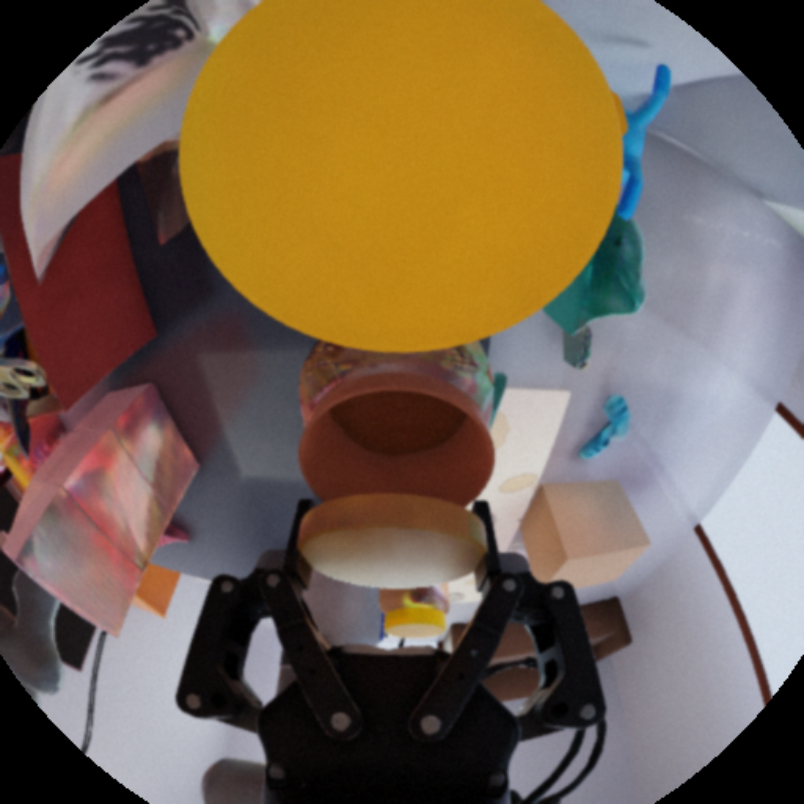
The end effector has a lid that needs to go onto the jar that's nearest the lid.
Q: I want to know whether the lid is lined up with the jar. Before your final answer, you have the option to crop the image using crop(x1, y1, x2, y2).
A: crop(230, 360, 540, 670)
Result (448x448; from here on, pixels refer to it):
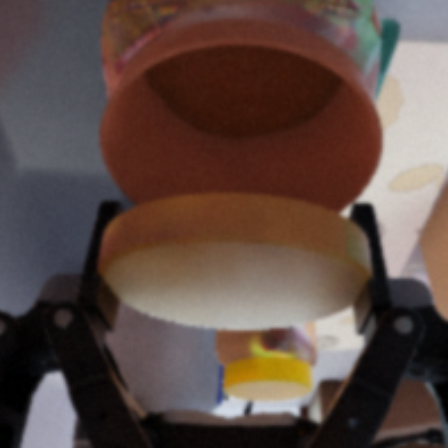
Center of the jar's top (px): (240,160)
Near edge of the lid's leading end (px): (237,193)
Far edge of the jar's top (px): (237,240)
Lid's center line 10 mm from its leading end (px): (234,291)
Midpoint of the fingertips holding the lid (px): (236,201)
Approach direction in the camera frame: [0.01, -0.56, 0.83]
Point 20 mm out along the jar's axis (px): (238,223)
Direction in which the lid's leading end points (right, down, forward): [0.01, -0.67, 0.74]
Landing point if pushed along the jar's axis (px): (236,235)
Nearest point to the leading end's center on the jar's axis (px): (239,188)
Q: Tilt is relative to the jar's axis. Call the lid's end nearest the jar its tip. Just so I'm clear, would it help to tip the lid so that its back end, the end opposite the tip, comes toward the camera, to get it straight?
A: Yes
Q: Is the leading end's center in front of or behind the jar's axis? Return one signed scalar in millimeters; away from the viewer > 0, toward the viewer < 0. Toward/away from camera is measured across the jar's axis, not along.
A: 34.3
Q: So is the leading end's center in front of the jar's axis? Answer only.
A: No
